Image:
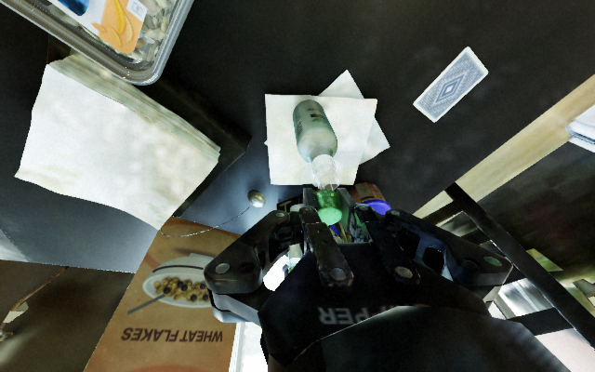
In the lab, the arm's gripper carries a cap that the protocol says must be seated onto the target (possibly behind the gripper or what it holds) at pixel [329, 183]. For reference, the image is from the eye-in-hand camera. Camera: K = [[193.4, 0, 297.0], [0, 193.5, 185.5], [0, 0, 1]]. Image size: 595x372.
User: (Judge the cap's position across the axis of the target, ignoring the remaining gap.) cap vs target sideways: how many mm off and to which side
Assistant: 8.2 mm, left
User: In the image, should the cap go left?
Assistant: No
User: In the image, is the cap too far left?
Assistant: Yes
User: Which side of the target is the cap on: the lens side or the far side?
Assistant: the far side
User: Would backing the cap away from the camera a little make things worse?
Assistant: Yes
